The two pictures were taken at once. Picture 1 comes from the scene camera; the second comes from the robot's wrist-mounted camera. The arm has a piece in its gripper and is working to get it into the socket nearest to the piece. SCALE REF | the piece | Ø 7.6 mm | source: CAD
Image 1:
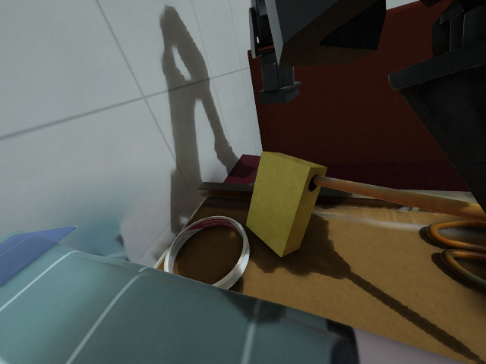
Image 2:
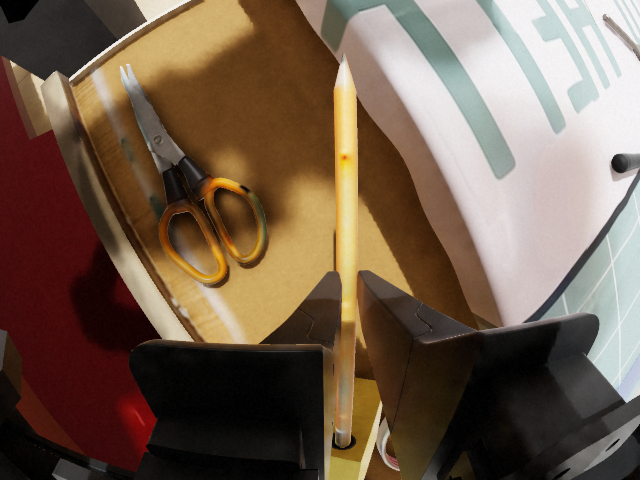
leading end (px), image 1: [315, 180]
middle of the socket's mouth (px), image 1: [314, 183]
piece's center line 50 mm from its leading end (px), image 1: [399, 197]
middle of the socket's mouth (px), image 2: [341, 440]
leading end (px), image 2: [342, 443]
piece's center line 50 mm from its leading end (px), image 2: [345, 366]
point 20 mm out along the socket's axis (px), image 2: [344, 410]
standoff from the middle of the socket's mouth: 1.0 mm
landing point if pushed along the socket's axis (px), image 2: [342, 444]
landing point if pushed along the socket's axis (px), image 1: [314, 179]

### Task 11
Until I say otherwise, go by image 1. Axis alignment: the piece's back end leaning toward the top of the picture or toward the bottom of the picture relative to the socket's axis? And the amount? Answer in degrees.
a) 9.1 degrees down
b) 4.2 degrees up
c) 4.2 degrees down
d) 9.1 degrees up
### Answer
d

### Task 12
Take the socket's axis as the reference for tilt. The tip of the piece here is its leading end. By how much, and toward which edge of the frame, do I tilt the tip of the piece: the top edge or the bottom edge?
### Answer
9.1° toward the top edge

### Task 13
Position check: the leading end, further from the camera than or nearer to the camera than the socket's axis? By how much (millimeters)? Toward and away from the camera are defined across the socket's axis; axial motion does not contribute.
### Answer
nearer, 2.1 mm

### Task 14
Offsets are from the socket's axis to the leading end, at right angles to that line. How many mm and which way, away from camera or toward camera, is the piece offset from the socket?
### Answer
2.1 mm toward the camera.
